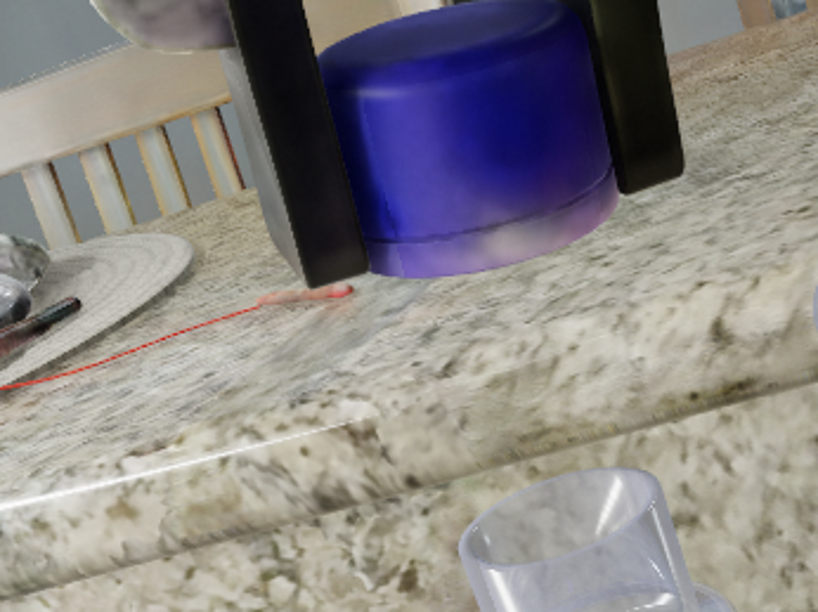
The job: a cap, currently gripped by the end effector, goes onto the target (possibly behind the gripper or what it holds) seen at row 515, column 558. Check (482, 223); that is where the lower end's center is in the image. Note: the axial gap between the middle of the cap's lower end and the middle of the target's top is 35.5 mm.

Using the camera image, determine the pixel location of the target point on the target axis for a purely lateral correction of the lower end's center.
(458, 235)
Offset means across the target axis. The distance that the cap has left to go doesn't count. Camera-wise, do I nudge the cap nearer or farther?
nearer
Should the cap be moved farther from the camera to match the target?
No
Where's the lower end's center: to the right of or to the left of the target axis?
Right
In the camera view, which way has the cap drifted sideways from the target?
To the right
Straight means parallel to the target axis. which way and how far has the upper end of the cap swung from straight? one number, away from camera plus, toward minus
-7°
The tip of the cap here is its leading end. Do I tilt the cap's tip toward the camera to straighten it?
Yes.
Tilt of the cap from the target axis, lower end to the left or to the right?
Left
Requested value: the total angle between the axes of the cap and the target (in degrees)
9
